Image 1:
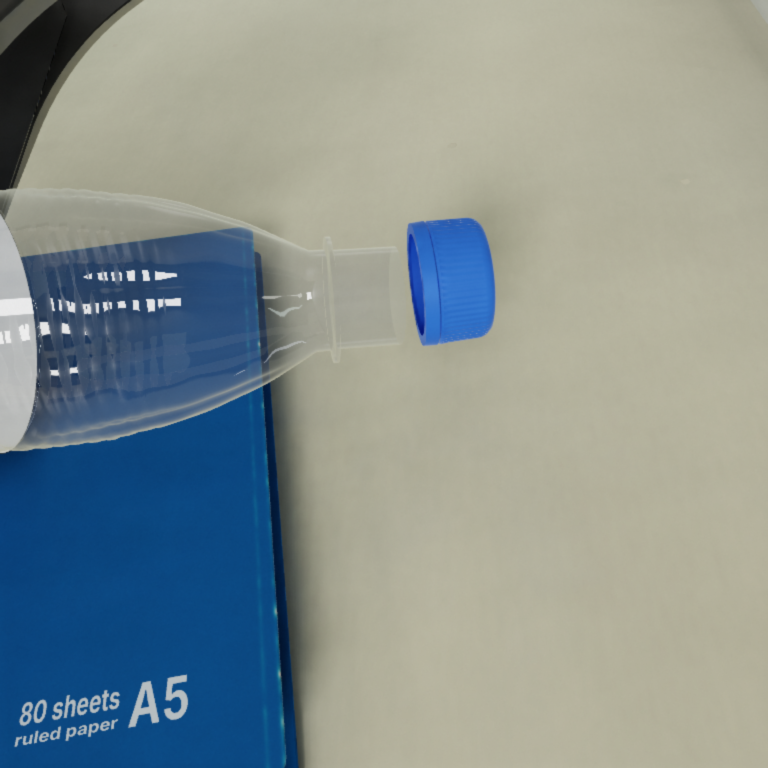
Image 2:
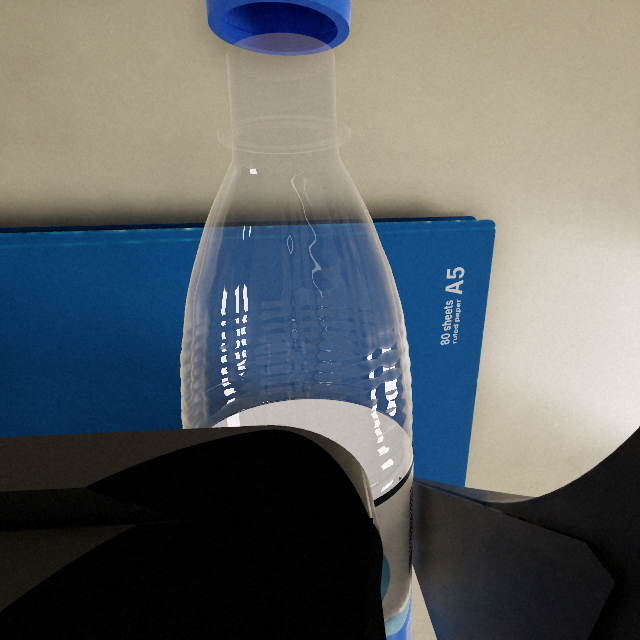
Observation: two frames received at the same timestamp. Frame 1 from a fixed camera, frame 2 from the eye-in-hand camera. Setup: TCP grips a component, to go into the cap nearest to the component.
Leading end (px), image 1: (397, 295)
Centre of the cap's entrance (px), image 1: (416, 285)
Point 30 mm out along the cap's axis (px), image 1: (299, 299)
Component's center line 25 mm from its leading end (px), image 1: (299, 302)
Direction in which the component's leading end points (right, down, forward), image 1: [0.99, -0.09, 0.14]
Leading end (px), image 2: (281, 59)
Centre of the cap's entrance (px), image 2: (279, 30)
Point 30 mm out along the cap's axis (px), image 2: (280, 172)
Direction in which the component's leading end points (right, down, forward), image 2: [-0.04, -0.98, -0.21]
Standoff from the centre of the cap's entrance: 5 mm
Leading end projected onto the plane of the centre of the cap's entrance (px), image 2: (281, 34)
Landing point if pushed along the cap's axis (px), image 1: (416, 293)

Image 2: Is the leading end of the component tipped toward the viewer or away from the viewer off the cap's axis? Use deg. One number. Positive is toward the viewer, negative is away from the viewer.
-5

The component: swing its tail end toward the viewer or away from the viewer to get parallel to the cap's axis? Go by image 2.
Away

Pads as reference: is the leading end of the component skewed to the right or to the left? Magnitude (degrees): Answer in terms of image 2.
1° left

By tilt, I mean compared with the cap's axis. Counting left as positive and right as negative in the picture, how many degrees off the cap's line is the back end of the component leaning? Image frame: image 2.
-3°

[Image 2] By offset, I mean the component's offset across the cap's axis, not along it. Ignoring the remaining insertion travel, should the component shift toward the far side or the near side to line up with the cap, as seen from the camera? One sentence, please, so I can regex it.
It should shift toward the near side.

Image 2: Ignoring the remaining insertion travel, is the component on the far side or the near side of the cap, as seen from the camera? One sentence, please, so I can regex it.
It is on the far side.

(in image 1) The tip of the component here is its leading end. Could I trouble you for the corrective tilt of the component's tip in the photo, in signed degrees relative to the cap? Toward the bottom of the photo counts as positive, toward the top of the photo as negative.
-3°

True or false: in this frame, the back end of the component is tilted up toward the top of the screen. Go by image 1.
True
